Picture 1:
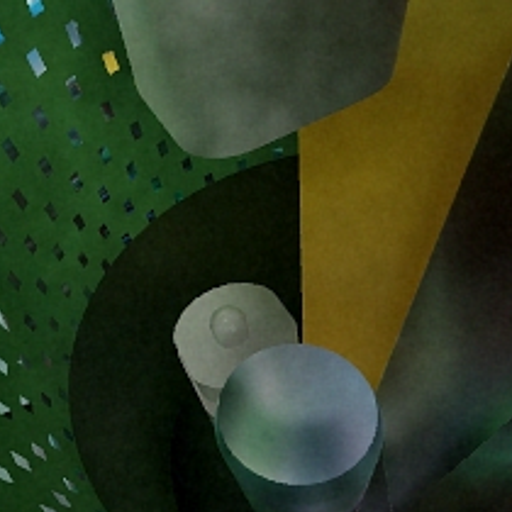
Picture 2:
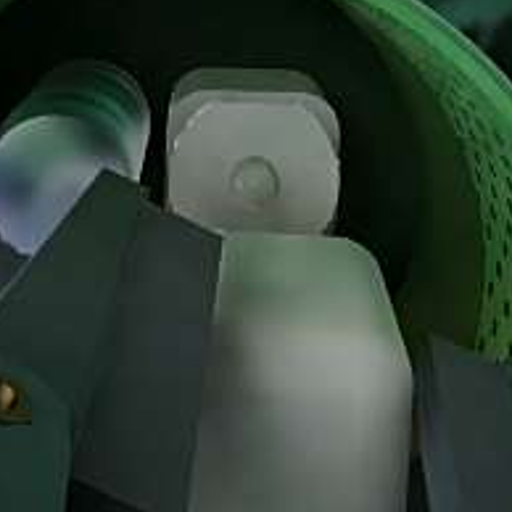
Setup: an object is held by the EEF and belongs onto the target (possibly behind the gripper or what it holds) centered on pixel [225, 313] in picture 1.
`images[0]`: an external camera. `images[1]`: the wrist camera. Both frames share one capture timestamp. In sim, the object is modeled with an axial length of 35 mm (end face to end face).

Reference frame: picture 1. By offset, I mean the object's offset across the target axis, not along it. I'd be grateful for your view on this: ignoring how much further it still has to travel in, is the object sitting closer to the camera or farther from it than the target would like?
farther
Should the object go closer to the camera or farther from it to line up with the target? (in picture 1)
Closer
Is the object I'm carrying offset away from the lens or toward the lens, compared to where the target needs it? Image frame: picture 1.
It's offset away from the lens.
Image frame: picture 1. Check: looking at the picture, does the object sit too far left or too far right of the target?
Too far right
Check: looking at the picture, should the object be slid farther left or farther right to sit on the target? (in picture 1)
Farther left
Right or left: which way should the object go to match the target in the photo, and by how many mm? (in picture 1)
Left, 8.5 mm
